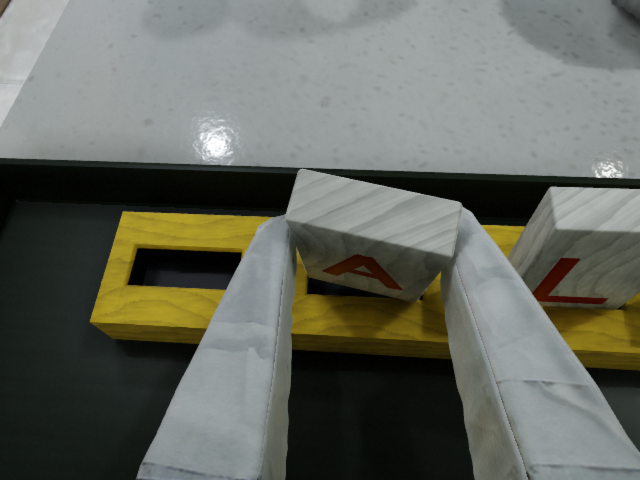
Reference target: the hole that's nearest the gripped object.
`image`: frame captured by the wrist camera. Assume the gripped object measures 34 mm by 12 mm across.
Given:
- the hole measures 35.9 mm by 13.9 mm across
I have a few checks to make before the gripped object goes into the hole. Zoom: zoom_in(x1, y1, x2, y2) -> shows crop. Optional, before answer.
zoom_in(200, 100, 500, 400)
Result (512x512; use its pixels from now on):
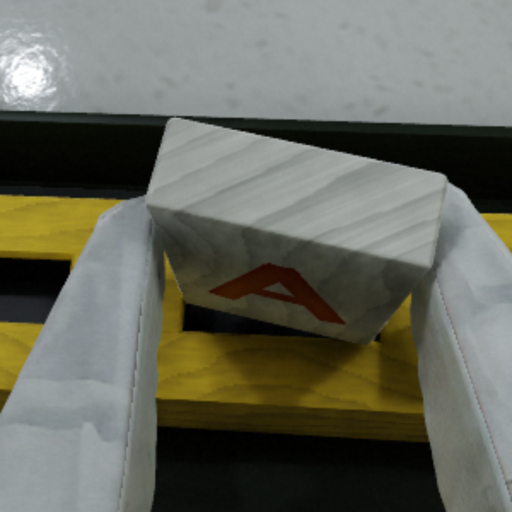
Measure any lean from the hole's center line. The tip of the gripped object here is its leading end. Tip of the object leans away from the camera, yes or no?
Yes
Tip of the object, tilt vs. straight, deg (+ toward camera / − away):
-12°
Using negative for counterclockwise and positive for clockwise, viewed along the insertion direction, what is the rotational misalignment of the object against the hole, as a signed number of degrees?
+10°
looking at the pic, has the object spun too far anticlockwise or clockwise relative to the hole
clockwise
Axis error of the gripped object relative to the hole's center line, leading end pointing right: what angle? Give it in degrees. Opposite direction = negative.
-1
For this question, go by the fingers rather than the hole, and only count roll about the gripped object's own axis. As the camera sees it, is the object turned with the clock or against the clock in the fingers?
with
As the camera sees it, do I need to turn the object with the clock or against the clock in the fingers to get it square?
against
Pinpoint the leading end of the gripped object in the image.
(282, 292)
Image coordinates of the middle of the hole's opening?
(281, 299)
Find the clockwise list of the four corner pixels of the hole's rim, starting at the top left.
(186, 260), (381, 268), (383, 341), (179, 331)
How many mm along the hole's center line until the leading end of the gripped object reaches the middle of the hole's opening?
4.1 mm
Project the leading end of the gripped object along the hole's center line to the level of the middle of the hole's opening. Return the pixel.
(281, 301)
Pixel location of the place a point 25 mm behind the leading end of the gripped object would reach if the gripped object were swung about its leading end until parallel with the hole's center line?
(285, 224)
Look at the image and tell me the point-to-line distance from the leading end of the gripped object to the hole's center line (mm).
0.4
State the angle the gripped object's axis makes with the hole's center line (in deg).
12
